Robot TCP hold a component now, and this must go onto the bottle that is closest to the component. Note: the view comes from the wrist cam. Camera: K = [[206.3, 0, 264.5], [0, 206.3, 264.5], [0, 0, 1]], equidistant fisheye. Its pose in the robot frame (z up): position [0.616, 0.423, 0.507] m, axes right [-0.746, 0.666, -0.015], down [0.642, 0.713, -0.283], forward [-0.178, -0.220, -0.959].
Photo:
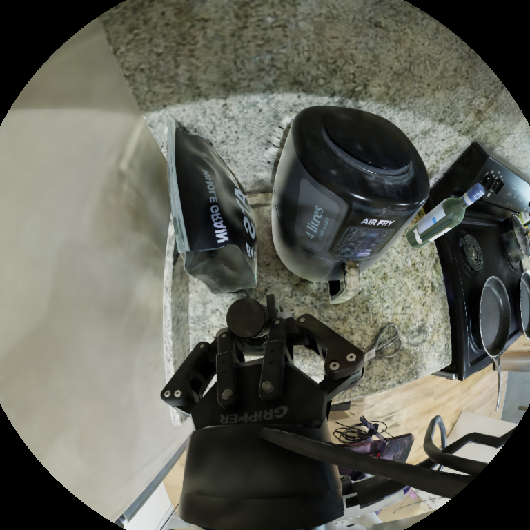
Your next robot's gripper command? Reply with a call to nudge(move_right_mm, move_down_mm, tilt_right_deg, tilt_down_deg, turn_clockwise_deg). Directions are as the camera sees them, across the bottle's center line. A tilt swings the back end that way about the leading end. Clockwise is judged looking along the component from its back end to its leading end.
nudge(-2.4, 13.0, 10, 2, 0)
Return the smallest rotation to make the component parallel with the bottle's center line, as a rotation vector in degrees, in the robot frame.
[-8, -6, 0]
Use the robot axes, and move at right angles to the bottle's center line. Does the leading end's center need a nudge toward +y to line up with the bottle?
Yes
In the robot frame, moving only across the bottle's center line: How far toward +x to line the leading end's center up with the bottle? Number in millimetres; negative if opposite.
10
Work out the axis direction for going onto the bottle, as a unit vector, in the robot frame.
[0.00, 0.00, -1.00]
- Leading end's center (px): (256, 320)
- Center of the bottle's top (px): (254, 333)
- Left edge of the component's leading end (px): (240, 320)
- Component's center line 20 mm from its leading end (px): (250, 319)
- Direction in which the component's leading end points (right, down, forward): [0.19, 0.31, 0.93]
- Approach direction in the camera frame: [0.01, 0.28, 0.96]
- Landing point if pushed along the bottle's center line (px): (257, 320)
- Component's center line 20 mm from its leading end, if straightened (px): (255, 320)
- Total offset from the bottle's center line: 13 mm
